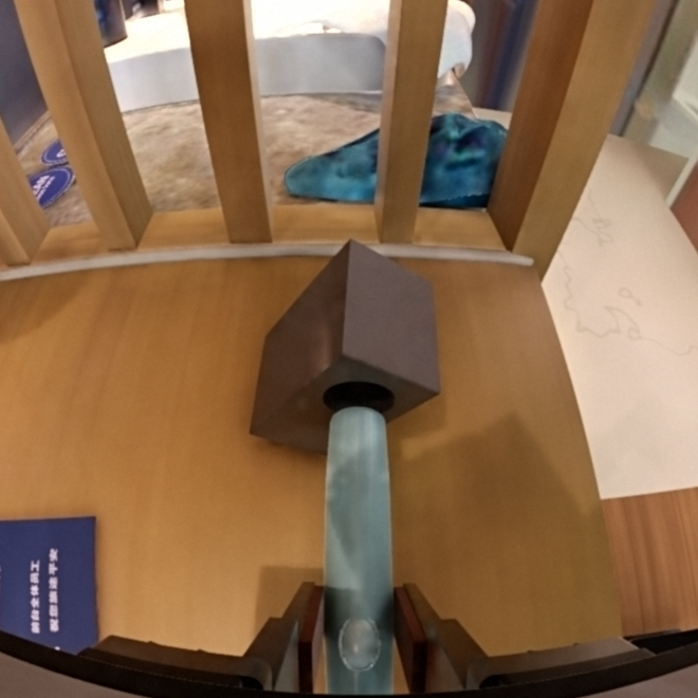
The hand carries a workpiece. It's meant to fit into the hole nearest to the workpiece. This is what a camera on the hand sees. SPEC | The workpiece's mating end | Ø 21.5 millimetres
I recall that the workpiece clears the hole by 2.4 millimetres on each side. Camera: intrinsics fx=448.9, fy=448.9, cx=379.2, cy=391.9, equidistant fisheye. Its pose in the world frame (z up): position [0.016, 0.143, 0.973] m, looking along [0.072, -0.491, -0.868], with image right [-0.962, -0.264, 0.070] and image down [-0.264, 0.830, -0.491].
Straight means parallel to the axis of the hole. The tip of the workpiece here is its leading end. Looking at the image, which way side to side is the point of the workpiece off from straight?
Left
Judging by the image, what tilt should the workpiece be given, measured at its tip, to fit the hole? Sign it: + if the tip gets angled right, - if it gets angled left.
2°
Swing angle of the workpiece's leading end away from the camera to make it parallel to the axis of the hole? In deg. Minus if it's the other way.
0
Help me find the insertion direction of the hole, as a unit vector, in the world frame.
[0.26, -0.97, 0.00]
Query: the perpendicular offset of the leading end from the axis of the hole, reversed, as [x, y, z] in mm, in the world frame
[-0.2, 0.0, 3.1]
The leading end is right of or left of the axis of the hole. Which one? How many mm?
0.2 mm left
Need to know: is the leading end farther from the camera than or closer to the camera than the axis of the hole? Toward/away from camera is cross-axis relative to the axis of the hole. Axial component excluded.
farther
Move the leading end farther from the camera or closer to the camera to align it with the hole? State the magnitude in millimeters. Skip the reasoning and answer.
3.1 mm closer
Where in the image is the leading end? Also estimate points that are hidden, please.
(357, 416)
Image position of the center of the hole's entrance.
(358, 400)
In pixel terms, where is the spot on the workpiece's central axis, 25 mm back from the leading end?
(357, 482)
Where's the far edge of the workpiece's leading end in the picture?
(357, 427)
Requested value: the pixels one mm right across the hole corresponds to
2.8
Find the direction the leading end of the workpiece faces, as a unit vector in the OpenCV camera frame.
[-0.02, -0.87, 0.49]
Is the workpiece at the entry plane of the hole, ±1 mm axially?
no
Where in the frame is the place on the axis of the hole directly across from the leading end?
(358, 412)
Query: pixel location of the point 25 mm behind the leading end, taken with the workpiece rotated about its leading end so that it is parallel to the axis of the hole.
(355, 482)
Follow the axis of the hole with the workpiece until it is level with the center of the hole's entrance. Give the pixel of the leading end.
(358, 404)
